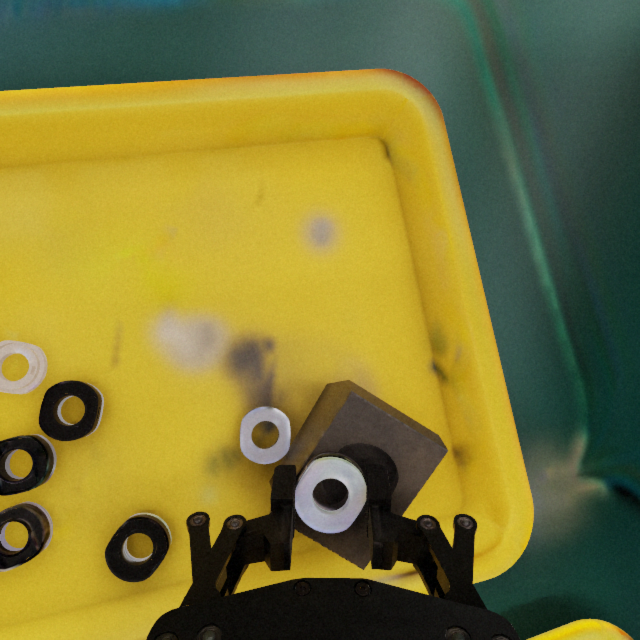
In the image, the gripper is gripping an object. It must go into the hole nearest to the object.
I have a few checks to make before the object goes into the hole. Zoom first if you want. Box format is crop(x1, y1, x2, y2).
crop(220, 400, 440, 620)
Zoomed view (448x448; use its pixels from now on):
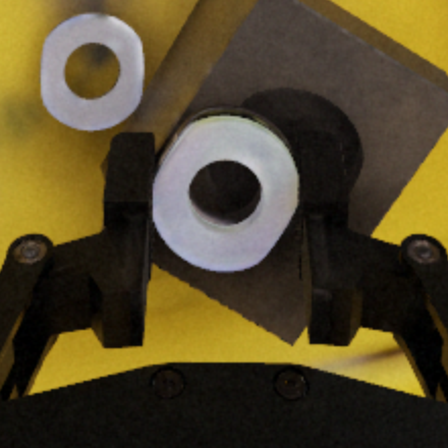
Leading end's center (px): (224, 176)
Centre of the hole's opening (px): (284, 163)
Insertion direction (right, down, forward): [0.01, -0.15, 0.99]
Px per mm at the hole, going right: 5.2
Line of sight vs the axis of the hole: 27.4°
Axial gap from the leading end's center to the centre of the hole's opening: 3.5 mm
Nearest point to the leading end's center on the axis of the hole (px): (285, 172)
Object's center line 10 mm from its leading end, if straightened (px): (225, 204)
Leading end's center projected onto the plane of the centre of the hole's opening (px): (224, 167)
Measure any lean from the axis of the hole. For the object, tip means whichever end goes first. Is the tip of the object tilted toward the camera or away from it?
away
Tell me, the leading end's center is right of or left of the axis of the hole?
Left
